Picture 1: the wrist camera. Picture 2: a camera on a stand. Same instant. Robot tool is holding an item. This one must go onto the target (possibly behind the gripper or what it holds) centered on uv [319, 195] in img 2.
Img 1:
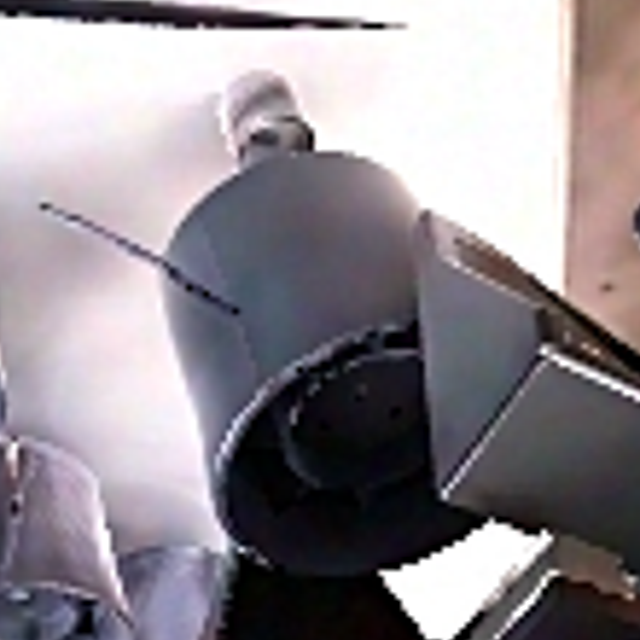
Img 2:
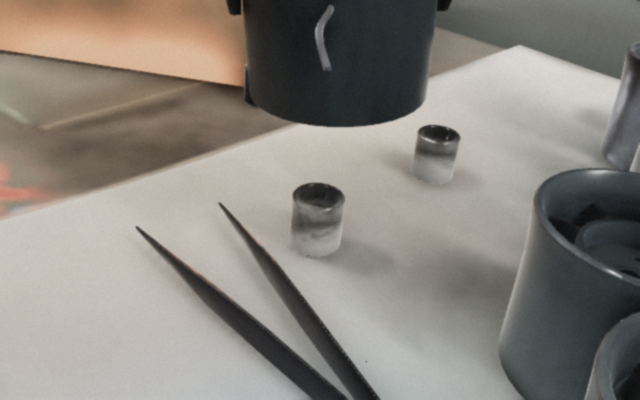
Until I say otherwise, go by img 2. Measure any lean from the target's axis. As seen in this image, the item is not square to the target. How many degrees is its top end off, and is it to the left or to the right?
4 degrees, to the left

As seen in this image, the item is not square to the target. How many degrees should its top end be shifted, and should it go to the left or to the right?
4 degrees, to the right

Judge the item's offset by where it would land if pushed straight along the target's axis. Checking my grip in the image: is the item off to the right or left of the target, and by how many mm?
Right, 2.5 mm

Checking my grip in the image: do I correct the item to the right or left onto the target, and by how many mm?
Left, 2.5 mm

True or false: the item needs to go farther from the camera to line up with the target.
True
